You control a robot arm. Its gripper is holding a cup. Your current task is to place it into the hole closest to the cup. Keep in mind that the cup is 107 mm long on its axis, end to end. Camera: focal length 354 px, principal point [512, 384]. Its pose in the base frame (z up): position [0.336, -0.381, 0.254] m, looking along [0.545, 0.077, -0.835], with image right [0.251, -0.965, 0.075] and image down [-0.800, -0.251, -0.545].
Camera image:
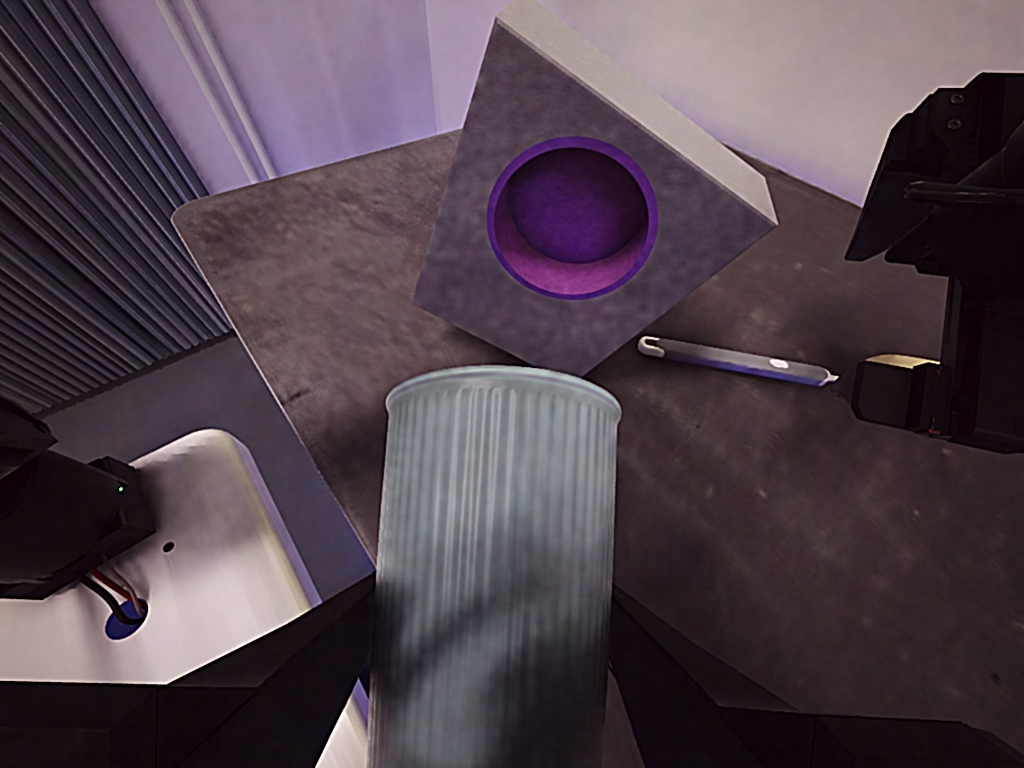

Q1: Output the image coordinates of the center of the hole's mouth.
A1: [566, 233]
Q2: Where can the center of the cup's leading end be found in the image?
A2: [502, 414]
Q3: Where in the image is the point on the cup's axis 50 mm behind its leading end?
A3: [494, 566]
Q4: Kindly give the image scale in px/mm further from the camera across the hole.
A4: 1.7
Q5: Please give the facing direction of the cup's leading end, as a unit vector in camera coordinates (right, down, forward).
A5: [0.04, -0.91, 0.40]
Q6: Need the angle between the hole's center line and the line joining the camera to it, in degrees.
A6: 33 degrees
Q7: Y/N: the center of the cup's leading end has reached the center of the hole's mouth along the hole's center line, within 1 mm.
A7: No
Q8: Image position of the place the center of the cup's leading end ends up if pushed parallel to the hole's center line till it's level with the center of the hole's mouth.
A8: [559, 232]
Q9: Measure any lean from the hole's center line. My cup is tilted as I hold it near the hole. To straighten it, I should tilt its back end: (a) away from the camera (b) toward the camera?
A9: b
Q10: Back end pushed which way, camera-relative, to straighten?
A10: Toward the camera.
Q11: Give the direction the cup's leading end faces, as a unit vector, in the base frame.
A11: [0.96, 0.22, 0.17]
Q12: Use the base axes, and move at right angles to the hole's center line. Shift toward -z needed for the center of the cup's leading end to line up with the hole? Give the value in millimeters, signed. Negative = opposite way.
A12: -0.2
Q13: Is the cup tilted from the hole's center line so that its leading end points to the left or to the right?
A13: Left
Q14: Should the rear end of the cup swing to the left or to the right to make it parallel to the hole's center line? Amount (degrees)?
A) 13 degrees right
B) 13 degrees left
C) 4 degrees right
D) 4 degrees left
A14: B
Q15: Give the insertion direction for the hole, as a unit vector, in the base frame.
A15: [1.00, 0.00, 0.00]
